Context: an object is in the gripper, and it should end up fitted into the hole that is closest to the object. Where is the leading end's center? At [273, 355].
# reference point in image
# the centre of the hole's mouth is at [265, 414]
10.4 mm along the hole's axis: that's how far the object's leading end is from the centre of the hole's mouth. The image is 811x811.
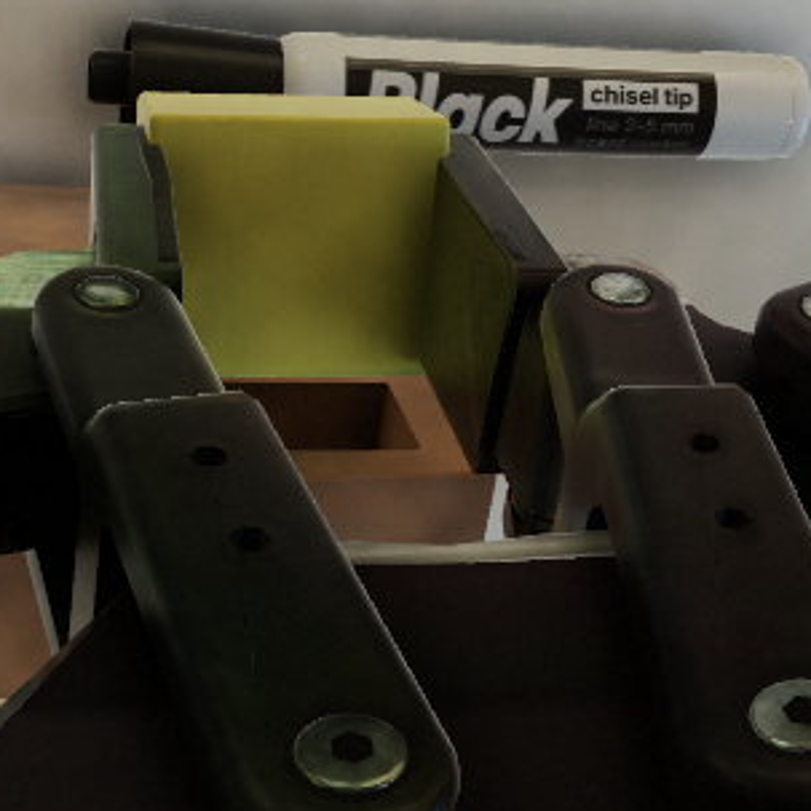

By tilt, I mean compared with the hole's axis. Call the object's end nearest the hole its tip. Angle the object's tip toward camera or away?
away
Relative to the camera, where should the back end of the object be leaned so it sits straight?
Toward the camera
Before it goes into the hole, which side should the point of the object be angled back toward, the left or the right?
It should be angled back toward the left.
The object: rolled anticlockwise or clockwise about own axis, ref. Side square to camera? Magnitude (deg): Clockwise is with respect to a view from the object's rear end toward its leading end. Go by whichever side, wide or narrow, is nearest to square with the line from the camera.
11° anticlockwise
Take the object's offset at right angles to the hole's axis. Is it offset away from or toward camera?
Toward
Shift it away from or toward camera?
Away
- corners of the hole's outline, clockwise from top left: [117, 378], [387, 382], [422, 449], [127, 448]
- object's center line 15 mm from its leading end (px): [283, 225]
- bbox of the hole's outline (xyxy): [117, 378, 422, 449]
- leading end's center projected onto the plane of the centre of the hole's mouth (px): [263, 437]
